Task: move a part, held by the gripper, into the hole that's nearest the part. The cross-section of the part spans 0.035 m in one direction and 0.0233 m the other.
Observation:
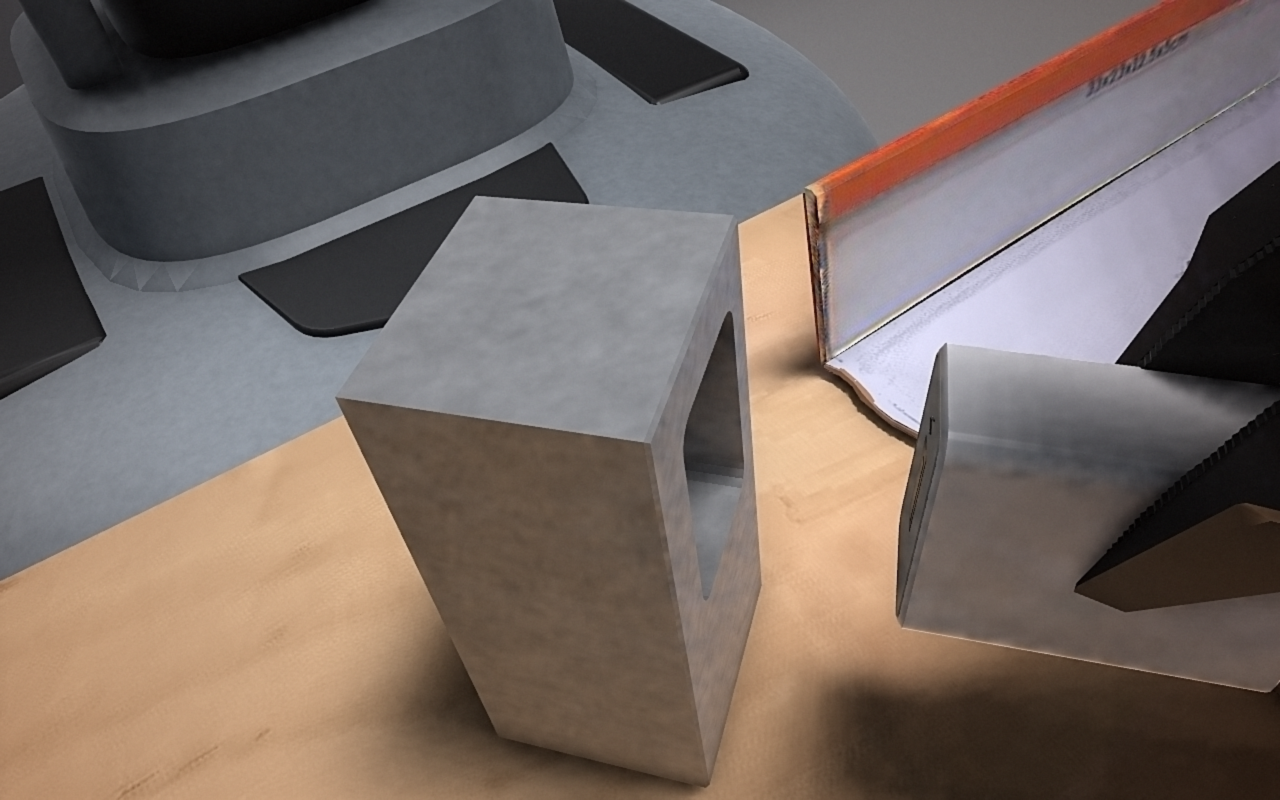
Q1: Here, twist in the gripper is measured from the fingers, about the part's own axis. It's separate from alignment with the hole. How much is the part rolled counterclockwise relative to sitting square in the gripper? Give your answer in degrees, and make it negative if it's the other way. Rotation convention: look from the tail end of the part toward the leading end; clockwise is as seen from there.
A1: -8

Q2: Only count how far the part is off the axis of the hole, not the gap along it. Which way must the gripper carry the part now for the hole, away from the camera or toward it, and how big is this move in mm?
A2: Toward the camera, 3.1 mm.

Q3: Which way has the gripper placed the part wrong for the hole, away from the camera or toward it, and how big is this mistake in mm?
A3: Away from the camera, 3.1 mm.

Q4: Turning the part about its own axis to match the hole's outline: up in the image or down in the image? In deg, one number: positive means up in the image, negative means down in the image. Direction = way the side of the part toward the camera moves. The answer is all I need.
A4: -8

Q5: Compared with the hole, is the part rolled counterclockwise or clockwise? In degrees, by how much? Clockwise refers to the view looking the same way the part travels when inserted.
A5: 8° clockwise

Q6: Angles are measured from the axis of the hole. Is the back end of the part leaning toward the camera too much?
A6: No

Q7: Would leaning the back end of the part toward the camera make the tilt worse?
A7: No

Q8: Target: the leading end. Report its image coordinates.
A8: (915, 486)

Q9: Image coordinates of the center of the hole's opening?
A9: (717, 460)

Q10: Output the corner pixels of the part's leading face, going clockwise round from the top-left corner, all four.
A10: (939, 330), (939, 443), (892, 638), (897, 518)

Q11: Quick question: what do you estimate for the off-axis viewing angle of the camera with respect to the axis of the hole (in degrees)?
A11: 78

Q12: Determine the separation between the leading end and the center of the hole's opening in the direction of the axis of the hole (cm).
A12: 2.66

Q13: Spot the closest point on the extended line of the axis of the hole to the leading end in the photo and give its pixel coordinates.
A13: (914, 490)

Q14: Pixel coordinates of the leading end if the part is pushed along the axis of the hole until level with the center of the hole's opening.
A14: (722, 458)

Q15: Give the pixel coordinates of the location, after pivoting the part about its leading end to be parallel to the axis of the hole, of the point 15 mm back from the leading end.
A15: (1034, 504)

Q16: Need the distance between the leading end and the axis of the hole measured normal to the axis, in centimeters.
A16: 0.32
